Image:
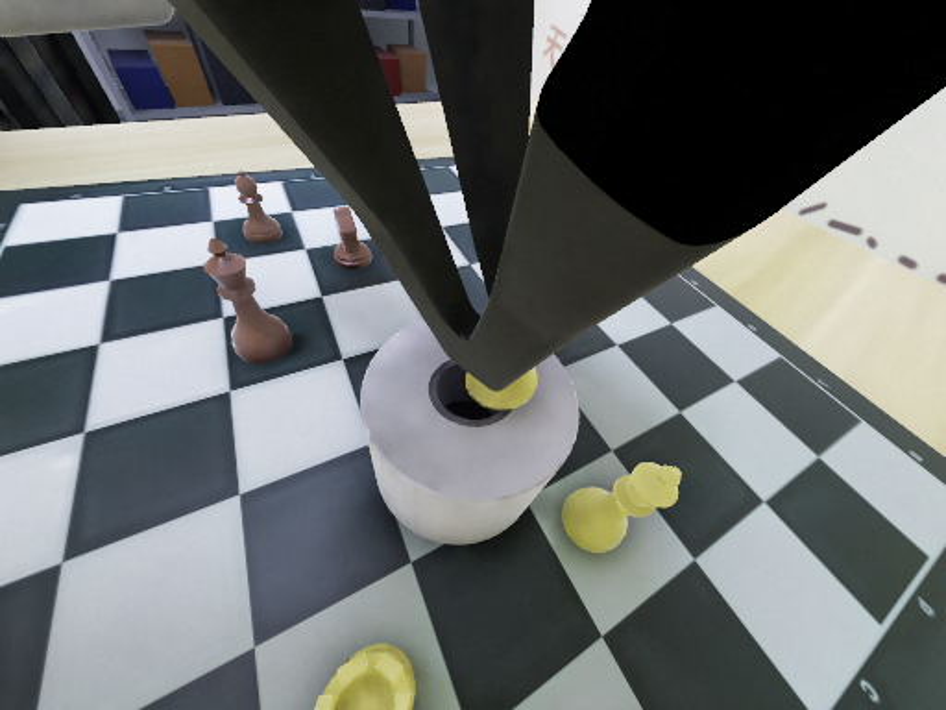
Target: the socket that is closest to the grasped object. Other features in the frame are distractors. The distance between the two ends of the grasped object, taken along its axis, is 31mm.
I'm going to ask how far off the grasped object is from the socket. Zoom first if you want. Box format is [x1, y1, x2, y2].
[430, 290, 650, 510]
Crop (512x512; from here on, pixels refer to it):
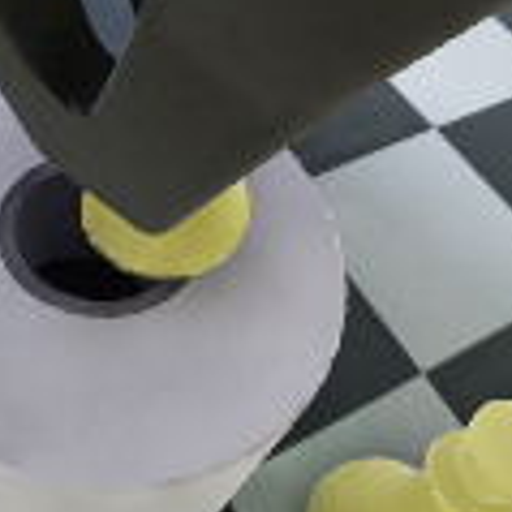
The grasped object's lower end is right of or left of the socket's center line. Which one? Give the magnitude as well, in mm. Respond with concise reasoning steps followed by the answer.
Lower end at (163, 212), socket at (100, 228)
Gap along the axis ≈ 1.5 mm
Pushed straight in, it lands at (160, 220)
Its miss has a component of 56.1 px right
Scale that way ≈ 9.7 px/mm
Offset = 56.1 / 9.7 = 5.8 mm
Final answer: 5.8 mm right
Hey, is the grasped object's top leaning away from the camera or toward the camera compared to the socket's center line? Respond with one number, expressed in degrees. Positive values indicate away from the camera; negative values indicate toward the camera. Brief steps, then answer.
Lower end at (163, 212)
10 mm back along its center line: (173, 156)
If it were straight, that would be at (183, 151)
The difference has a component of 7.0 px toward the camera
At about 8.05 px/mm, that's 7.0 / 8.05 = 0.9 mm
Its top leans asin(0.9 / 10) = 5° that way, so its lower end points away from the camera
Final answer: -5
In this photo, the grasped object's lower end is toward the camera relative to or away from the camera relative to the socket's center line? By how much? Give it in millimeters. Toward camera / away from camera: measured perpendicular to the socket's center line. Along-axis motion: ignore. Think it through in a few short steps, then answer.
Lower end at (163, 212), socket at (100, 228)
Gap along the axis ≈ 1.5 mm
Pushed straight in, it lands at (160, 220)
Its miss has a component of 24.3 px away from the camera
Scale that way ≈ 7.88 px/mm
Offset = 24.3 / 7.88 = 3.1 mm
Final answer: 3.1 mm away
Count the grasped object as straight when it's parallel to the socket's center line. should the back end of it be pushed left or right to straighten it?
right
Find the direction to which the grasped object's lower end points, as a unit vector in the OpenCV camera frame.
[-0.03, 0.59, 0.81]
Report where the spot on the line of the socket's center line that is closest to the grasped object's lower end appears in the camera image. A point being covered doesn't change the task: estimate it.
(102, 220)
